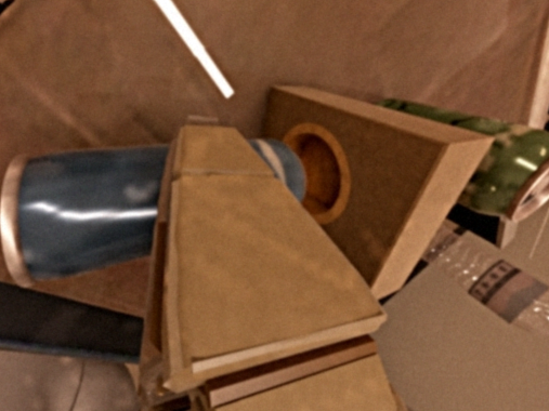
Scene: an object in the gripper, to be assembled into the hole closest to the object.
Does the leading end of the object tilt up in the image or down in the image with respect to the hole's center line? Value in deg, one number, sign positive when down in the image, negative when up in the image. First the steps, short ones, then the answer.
Leading end at [283, 177]
50 mm back along its center line: [215, 188]
If it were straight, that would be at [212, 188]
The difference has a component of 0.3 px up in the image
At about 1.74 px/mm, that's 0.3 / 1.74 = 0.2 mm
Its tail end leans asin(0.2 / 50) = 0° that way
=> 0
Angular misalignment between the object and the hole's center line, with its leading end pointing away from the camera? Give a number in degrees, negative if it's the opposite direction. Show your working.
If it were straight, the object would be seen about 55° from end-on
It's seen about 50° from end-on
Its tail end leans 55 - 50 = 5° closer to the camera, so its leading end points farther from the camera
=> +5
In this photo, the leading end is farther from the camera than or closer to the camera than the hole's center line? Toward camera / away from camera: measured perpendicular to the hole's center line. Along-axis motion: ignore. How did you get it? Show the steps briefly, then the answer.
Leading end at [283, 177], hole at [306, 173]
Gap along the axis ≈ 13.9 mm
Pushed straight in, it lands at [300, 174]
Its miss has a component of 6.9 px farther from the camera
Scale that way ≈ 0.99 px/mm
Offset = 6.9 / 0.99 = 7.0 mm
=> Farther
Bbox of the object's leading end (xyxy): [263, 145, 307, 209]
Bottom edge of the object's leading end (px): [289, 209]
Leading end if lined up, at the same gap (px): [289, 176]
